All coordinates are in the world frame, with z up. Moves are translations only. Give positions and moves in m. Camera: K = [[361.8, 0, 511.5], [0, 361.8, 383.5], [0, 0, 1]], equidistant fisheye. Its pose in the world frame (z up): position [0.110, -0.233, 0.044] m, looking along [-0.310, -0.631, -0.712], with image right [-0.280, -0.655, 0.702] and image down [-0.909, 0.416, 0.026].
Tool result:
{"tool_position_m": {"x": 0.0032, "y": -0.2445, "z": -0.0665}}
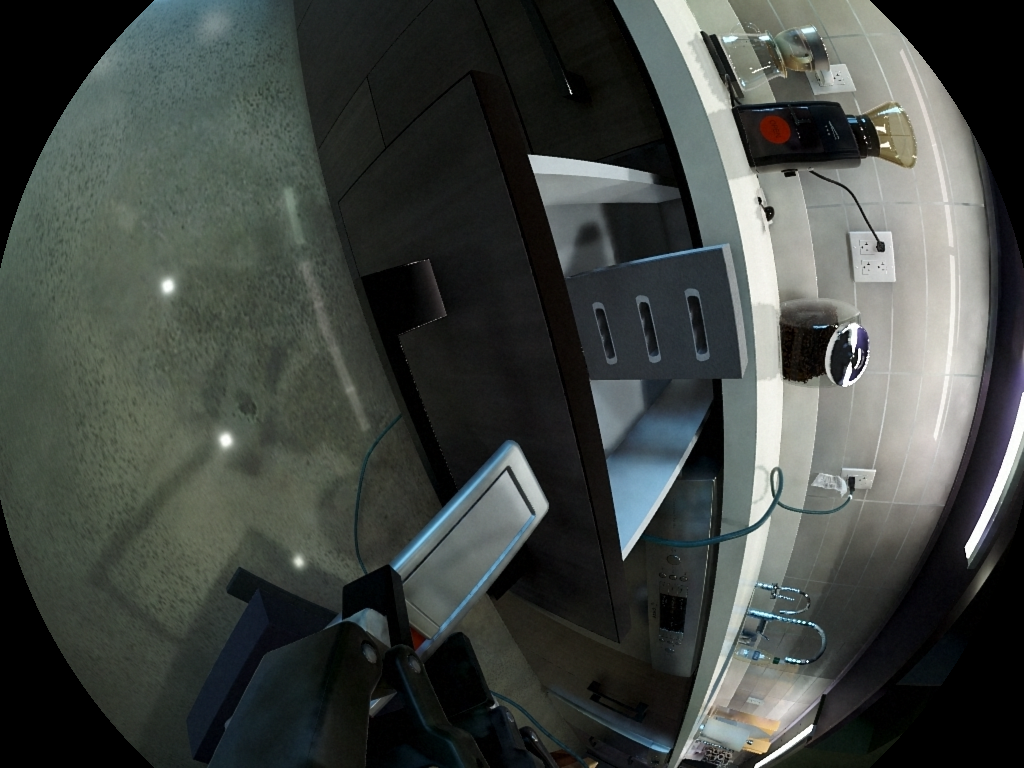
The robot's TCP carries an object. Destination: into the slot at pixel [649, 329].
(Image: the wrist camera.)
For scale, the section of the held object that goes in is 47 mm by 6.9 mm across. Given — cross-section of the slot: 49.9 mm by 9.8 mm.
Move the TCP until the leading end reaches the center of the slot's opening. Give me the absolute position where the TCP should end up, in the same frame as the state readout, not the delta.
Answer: {"x": 0.0150, "y": -0.4328, "z": -0.0822}

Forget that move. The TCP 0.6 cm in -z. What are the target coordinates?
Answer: {"x": 0.0032, "y": -0.2445, "z": -0.0725}
